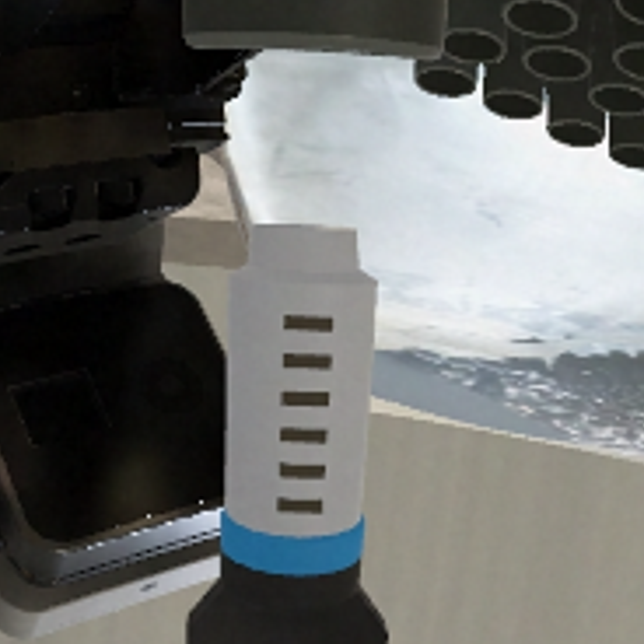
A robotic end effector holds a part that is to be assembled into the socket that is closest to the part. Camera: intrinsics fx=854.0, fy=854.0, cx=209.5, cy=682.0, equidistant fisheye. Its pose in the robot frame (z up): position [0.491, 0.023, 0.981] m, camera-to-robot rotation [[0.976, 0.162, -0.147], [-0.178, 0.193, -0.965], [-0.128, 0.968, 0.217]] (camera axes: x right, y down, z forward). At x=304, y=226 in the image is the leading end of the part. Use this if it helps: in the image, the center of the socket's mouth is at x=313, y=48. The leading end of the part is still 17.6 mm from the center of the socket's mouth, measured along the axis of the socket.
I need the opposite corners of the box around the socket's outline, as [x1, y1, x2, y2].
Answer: [199, 45, 428, 57]
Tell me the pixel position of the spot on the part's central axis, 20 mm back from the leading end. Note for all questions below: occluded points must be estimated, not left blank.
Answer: x=297, y=420
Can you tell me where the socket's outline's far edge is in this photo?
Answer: x=312, y=50
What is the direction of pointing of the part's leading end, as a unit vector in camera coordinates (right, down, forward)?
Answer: [0.00, -0.84, -0.55]
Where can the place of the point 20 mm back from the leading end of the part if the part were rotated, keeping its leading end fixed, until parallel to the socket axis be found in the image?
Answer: x=296, y=410
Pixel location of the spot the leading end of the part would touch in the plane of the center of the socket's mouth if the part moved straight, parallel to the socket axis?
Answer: x=310, y=49
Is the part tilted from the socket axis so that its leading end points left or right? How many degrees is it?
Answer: 0°
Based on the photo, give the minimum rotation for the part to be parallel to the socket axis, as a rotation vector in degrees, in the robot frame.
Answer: [9, -1, -1]
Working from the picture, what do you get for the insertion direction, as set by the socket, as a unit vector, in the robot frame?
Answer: [-0.03, 0.50, -0.86]
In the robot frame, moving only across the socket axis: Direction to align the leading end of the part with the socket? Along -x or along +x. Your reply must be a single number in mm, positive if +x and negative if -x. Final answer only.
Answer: 1
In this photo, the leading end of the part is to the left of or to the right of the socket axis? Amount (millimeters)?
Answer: 0 mm
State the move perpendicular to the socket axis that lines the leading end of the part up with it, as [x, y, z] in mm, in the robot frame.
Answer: [1.1, 7.2, 4.1]
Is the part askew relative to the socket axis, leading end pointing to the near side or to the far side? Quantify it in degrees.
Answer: 9° to the far side
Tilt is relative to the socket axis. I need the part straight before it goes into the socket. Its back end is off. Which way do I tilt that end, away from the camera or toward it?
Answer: Away from the camera.
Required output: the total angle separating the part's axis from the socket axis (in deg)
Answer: 9
